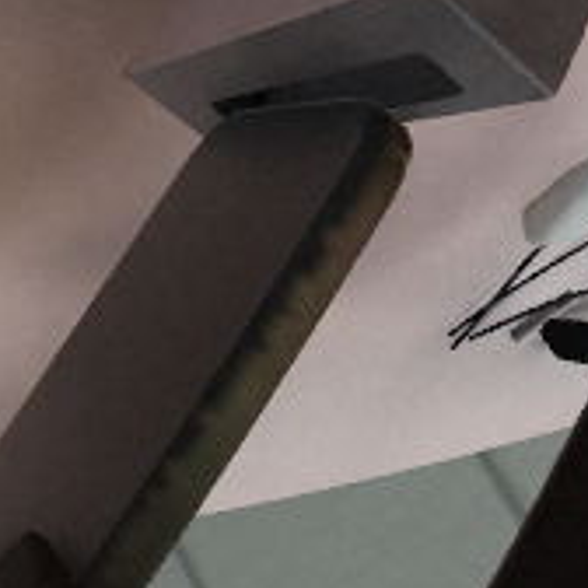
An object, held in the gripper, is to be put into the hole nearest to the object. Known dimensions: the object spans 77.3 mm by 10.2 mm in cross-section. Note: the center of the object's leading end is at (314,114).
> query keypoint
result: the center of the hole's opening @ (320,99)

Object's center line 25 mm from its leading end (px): (244,224)
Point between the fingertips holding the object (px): (44,573)
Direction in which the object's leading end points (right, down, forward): [0.54, -0.80, 0.27]
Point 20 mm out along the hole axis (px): (269,186)
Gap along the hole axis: 3 mm
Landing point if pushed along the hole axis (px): (321,101)
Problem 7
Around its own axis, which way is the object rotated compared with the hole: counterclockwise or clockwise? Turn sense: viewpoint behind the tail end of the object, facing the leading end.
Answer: Counterclockwise
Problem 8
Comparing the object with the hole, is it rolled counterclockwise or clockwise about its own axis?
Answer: Counterclockwise
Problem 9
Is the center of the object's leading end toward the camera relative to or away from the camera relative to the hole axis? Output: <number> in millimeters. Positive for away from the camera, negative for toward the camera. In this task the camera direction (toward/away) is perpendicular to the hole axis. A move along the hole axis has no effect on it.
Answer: 1
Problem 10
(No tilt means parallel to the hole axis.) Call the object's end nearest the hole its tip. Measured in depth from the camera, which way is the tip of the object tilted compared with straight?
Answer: Toward the camera
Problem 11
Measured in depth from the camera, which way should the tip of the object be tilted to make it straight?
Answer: Away from the camera
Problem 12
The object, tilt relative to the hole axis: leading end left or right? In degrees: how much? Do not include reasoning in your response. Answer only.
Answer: 2° right
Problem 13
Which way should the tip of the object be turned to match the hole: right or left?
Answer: Left
